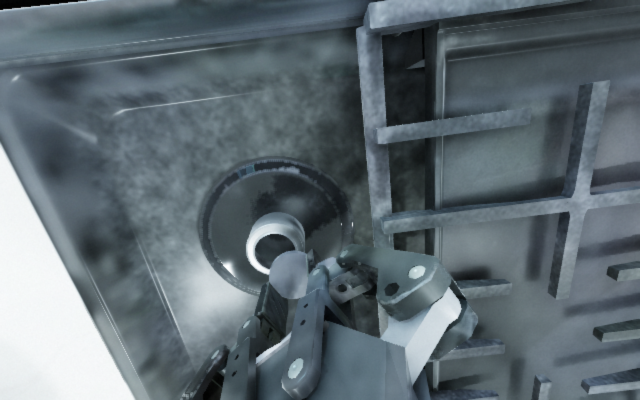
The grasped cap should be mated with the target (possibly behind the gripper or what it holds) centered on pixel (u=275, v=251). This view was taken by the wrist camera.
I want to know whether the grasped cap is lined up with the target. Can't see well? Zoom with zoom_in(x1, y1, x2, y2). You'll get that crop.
zoom_in(190, 170, 350, 330)
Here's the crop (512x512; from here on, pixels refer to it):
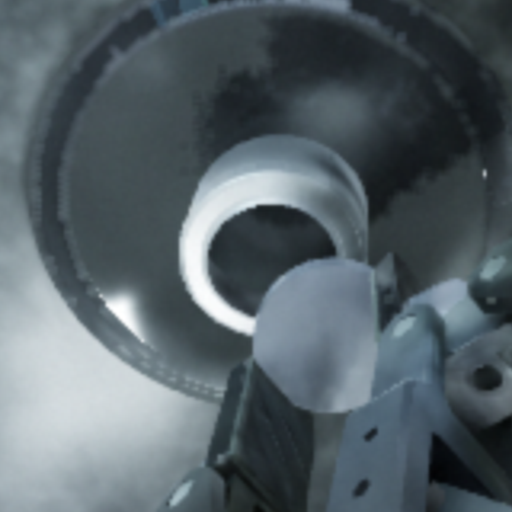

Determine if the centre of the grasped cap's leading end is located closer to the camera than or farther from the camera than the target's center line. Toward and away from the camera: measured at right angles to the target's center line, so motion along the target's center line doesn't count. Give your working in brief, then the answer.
Leading end at [332, 329], target at [272, 262]
Gap along the axis ≈ 11.8 mm
Pushed straight on, it lands at [333, 302]
Its miss has a component of 34.6 px farther from the camera
Scale that way ≈ 3.75 px/mm
Offset = 34.6 / 3.75 = 9.2 mm
Final answer: Farther

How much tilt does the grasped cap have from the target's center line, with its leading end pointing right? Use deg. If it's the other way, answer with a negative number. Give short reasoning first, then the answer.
Leading end at [332, 329]
10 mm back along its center line: [331, 350]
If it were straight, that would be at [331, 355]
The difference has a component of 0.0 px left
At about 4.67 px/mm, that's 0.0 / 4.67 = 0.0 mm
Its rear end leans asin(0.0 / 10) = 0° that way
Final answer: 0

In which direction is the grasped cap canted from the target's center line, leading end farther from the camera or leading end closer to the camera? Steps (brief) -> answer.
Leading end at [332, 329]
10 mm back along its center line: [331, 350]
If it were straight, that would be at [331, 355]
The difference has a component of 5.3 px closer to the camera
At about 4.08 px/mm, that's 5.3 / 4.08 = 1.3 mm
Its rear end leans asin(1.3 / 10) = 7° that way, so its leading end points farther from the camera
Final answer: Farther
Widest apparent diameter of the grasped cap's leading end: 154 px
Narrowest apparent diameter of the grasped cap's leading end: 142 px
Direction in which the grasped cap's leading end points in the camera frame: [-0.10, -0.15, 0.98]
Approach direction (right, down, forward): [-0.08, -0.27, 0.96]
